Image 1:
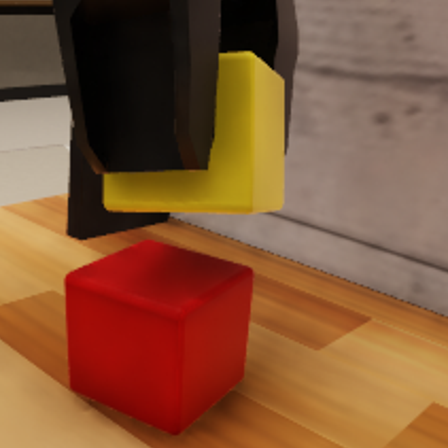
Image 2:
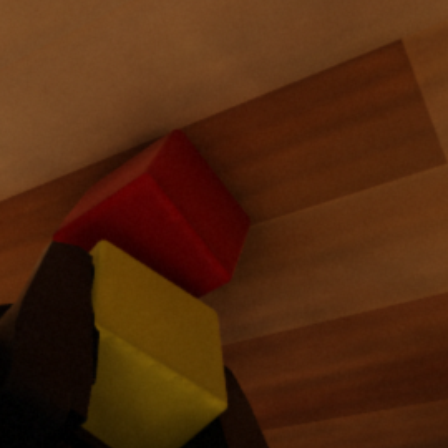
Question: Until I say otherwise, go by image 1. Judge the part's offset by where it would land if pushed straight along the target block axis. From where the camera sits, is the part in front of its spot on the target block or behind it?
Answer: behind

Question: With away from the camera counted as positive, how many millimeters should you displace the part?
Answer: -2 mm

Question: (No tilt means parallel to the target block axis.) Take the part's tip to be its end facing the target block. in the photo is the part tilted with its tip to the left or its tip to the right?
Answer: right

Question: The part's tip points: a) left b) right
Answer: b

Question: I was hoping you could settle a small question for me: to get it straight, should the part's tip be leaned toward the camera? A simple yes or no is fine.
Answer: No

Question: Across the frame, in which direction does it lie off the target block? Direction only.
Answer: right
